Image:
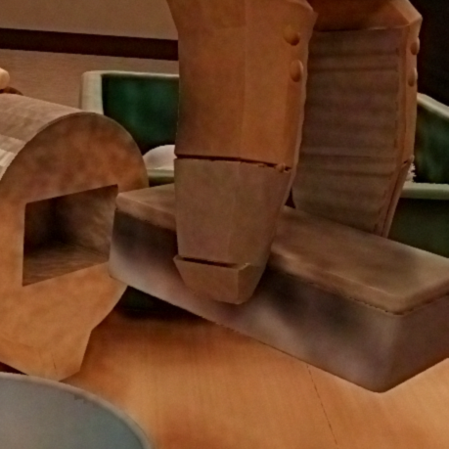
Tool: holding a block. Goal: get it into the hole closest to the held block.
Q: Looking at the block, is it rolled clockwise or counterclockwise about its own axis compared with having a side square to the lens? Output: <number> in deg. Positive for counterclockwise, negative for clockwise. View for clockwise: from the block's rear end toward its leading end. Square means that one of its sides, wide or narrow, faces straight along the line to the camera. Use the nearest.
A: 22
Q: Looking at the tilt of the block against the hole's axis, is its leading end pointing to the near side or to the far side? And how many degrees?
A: 0°
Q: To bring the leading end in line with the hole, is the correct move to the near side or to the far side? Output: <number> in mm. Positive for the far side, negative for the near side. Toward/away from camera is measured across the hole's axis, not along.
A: -6
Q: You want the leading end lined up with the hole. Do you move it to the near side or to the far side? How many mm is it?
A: 6 mm to the near side
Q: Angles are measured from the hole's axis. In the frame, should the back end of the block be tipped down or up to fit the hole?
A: up
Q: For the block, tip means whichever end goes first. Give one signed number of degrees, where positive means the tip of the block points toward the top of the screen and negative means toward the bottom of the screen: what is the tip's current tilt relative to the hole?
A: 3
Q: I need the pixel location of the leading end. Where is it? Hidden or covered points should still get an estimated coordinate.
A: [152, 224]
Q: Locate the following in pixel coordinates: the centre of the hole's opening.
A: [71, 233]
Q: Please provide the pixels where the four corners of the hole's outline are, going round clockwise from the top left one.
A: [25, 203], [118, 183], [113, 260], [21, 287]
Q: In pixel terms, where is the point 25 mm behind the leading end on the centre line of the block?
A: [200, 242]
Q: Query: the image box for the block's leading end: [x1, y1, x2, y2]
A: [104, 176, 198, 274]
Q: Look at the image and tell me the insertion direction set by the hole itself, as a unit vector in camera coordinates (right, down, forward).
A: [-0.75, -0.25, 0.61]
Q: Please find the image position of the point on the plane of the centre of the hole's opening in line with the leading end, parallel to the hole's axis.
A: [91, 204]
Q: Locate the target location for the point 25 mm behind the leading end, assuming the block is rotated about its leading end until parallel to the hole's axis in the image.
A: [201, 239]
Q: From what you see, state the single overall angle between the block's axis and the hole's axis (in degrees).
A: 3
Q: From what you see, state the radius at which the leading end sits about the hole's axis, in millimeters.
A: 15
